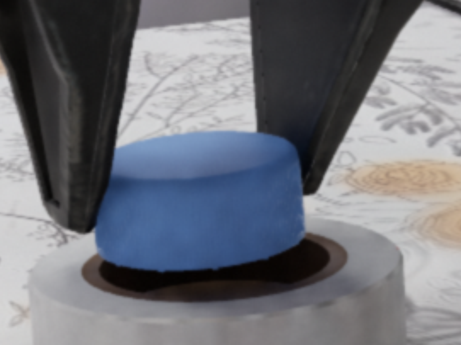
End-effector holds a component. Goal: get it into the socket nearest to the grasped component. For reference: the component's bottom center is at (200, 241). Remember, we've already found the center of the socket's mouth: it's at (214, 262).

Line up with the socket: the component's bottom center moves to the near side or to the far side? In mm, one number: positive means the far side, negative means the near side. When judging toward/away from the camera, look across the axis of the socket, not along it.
-0.8
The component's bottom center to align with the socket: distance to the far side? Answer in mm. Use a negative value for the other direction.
-0.8
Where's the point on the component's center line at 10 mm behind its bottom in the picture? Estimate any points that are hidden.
(195, 179)
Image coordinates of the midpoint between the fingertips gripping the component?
(212, 230)
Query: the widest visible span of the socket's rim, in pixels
231 px
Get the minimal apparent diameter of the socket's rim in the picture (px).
64 px
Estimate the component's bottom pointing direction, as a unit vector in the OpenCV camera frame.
[0.10, 0.96, 0.25]
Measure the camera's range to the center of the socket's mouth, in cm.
36.8 cm
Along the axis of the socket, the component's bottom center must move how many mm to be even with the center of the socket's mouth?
3.3 mm
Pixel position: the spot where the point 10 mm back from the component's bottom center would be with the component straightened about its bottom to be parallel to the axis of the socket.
(196, 178)
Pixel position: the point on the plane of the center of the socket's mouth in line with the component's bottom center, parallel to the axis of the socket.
(202, 261)
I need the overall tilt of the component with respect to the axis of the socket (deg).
2°
